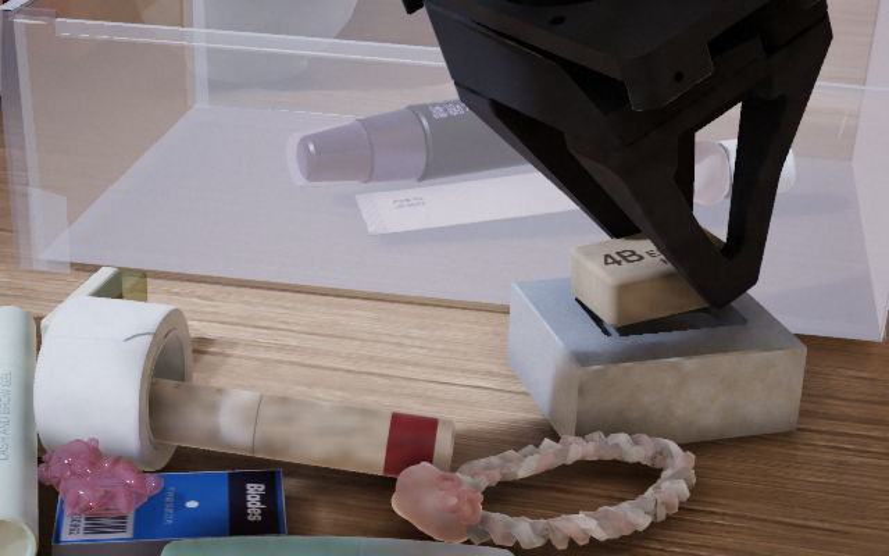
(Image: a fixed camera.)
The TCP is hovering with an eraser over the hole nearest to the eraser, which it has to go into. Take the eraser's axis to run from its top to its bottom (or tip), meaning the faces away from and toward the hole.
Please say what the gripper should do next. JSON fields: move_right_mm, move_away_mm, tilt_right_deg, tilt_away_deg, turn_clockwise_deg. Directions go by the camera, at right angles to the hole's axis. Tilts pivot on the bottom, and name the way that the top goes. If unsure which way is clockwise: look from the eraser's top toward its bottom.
{"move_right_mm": 1.9, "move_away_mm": -2.1, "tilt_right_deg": 4, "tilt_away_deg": 2, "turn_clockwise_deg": 6}
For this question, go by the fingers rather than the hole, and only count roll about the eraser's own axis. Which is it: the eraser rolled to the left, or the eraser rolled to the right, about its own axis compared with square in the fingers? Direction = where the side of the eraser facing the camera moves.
Left
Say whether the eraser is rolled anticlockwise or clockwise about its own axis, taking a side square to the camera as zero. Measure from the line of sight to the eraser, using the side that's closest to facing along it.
Anticlockwise
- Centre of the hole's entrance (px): (660, 309)
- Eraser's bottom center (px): (654, 296)
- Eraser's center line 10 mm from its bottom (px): (655, 262)
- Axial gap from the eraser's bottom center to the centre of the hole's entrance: 2.7 mm
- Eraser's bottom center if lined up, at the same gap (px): (661, 300)
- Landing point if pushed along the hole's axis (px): (653, 306)
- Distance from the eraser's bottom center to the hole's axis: 2.8 mm
